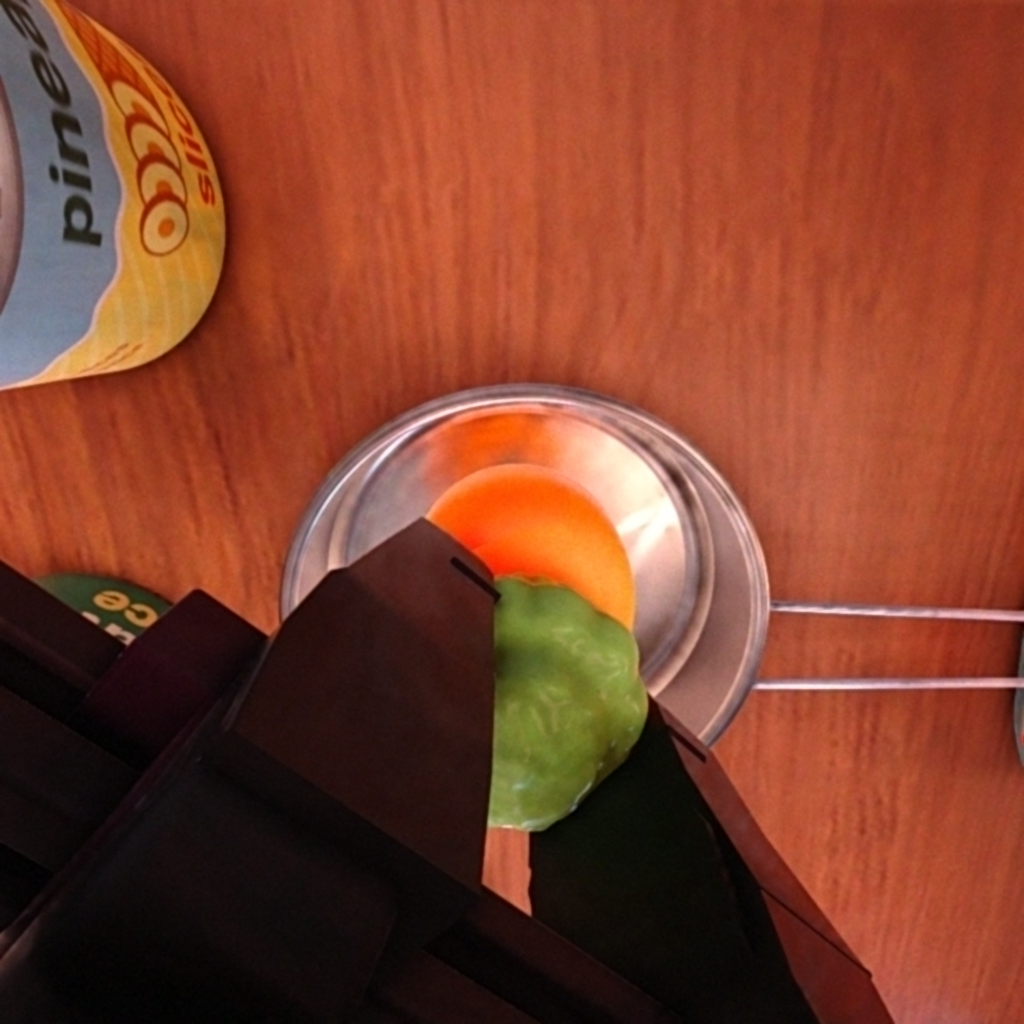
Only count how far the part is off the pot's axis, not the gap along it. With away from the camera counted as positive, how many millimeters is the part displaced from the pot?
-17.4 mm
